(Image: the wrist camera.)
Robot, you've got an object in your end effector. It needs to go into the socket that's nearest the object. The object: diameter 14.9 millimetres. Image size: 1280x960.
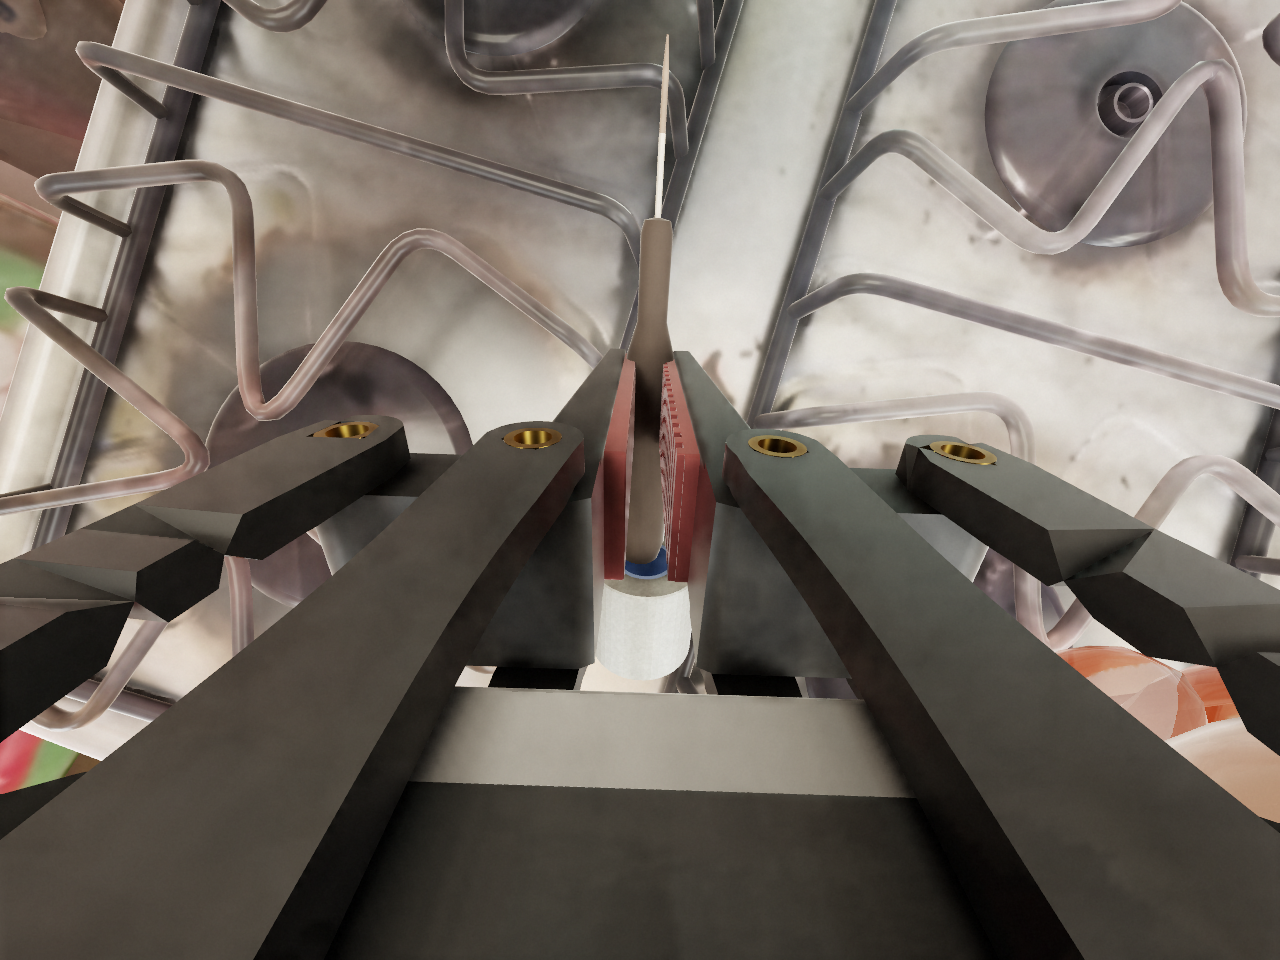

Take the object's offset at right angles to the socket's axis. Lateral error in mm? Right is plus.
-2.0 mm

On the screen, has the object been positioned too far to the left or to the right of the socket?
It has been positioned too far to the left.

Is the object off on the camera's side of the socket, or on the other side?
the other side

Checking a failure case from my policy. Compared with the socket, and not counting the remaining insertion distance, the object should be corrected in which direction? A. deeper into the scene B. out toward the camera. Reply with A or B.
B
